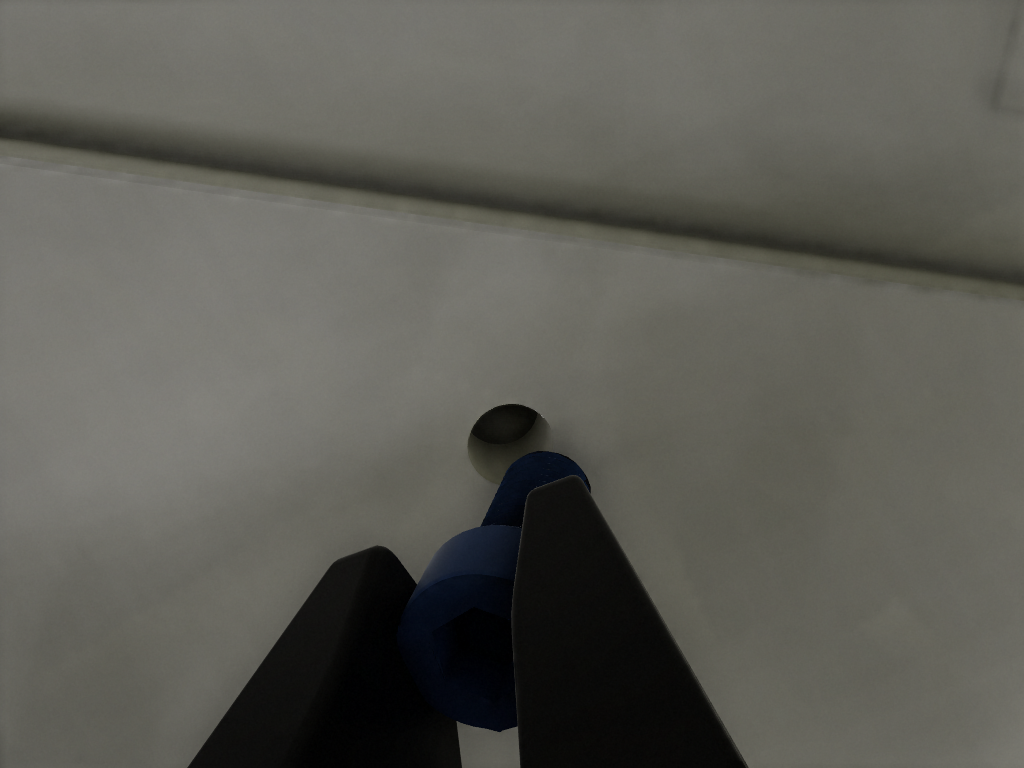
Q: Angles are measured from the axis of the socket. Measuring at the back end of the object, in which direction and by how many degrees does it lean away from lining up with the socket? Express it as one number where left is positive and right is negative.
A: +16°

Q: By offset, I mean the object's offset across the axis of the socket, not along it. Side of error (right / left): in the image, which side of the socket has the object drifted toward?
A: Right

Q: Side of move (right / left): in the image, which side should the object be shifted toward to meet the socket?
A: Left

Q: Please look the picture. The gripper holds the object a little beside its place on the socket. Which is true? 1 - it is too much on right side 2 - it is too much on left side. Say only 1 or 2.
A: 1

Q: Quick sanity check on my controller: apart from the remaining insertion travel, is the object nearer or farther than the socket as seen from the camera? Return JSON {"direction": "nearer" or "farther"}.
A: {"direction": "nearer"}

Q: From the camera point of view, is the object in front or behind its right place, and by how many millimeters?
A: In front, 1.2 mm

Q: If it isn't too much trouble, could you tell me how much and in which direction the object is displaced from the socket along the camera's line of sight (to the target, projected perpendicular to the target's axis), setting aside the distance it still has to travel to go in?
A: 1.2 mm toward the camera
